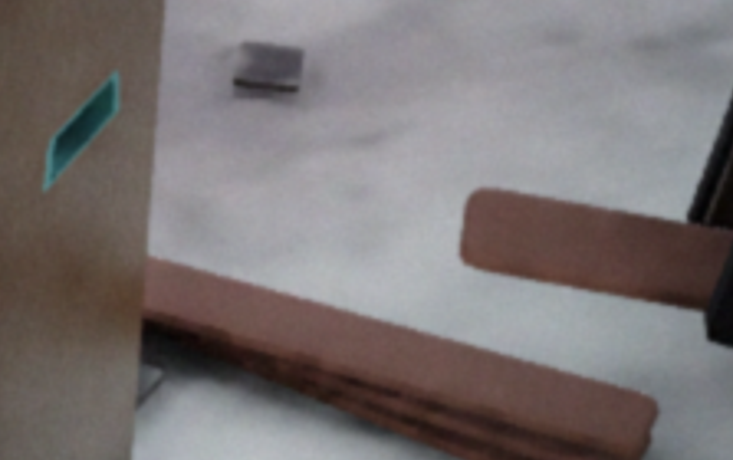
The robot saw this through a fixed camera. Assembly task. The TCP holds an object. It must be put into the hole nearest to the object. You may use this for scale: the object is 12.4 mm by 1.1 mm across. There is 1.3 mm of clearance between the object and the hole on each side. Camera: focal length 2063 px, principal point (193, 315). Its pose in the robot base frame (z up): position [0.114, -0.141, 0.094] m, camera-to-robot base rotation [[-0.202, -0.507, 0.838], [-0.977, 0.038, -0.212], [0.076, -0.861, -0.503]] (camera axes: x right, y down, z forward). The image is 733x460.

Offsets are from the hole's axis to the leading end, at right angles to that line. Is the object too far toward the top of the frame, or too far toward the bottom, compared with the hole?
Too far toward the bottom

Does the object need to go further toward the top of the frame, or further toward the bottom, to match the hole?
Further toward the top

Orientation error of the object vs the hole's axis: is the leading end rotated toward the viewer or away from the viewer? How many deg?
9 degrees toward

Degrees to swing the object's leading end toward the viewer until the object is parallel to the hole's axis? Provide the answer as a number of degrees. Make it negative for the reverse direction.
-9

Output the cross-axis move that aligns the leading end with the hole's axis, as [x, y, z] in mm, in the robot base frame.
[-5.0, 2.9, 4.2]

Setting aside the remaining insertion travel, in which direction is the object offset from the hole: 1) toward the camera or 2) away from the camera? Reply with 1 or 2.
2

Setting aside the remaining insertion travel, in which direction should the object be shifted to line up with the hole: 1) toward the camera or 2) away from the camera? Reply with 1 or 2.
1

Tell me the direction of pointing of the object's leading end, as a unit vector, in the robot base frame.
[0.36, 0.93, 0.05]

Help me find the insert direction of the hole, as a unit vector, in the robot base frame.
[0.50, 0.87, 0.00]
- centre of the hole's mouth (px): (84, 126)
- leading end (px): (463, 221)
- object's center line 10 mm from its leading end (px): (583, 243)
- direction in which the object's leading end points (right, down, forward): [-0.98, -0.19, 0.08]
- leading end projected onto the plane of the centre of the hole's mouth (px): (105, 144)
